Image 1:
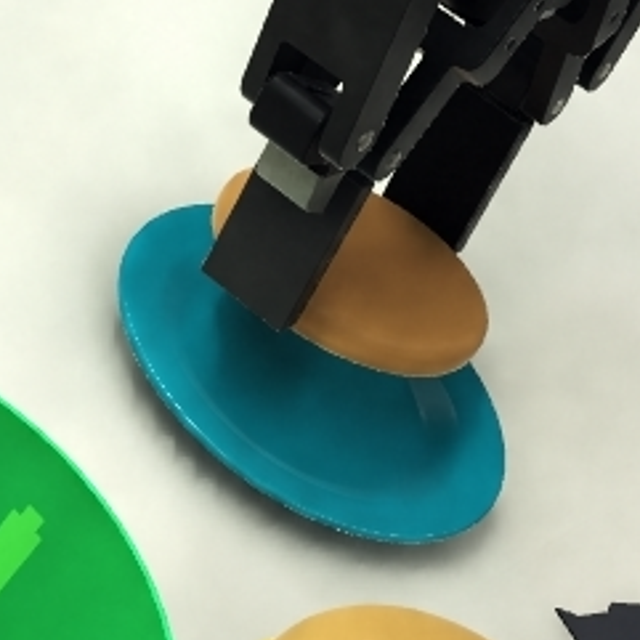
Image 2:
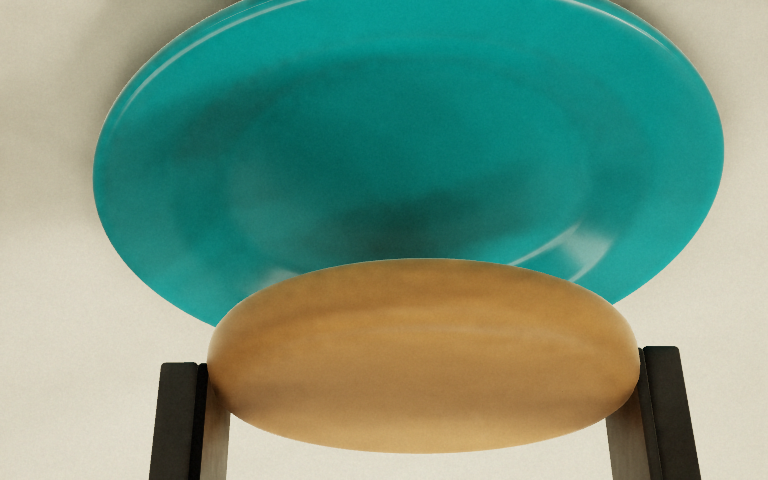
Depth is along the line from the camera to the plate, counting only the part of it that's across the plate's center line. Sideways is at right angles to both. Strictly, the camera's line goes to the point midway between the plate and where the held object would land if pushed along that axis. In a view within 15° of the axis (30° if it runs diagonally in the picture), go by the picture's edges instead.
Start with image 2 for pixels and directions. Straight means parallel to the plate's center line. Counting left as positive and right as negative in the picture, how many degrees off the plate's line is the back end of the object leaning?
3°

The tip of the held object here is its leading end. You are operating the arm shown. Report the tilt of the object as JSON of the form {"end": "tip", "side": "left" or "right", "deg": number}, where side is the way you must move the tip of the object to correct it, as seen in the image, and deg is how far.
{"end": "tip", "side": "left", "deg": 3}

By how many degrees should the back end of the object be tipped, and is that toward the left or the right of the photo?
3°, toward the right.

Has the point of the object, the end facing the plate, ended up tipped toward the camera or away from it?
Toward the camera

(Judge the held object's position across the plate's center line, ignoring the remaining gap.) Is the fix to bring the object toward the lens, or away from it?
Toward the lens, 6.5 mm.
